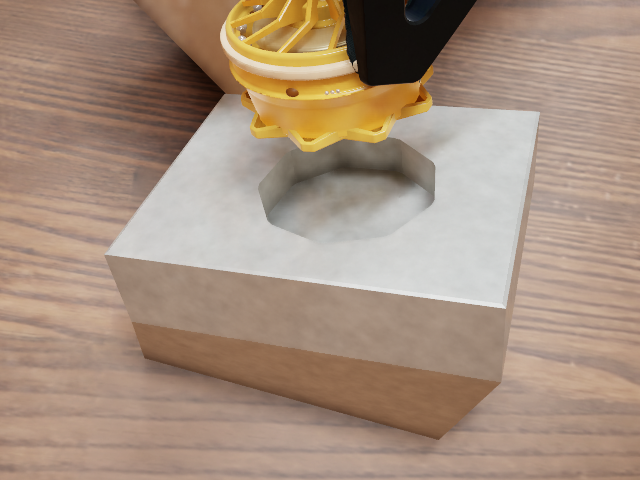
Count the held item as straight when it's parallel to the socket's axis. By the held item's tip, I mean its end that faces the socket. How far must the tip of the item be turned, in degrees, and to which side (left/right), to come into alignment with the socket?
2 degrees, left
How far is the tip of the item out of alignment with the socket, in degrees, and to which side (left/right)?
2 degrees, right
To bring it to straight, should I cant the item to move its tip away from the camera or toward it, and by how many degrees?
Tip toward the camera, 2°
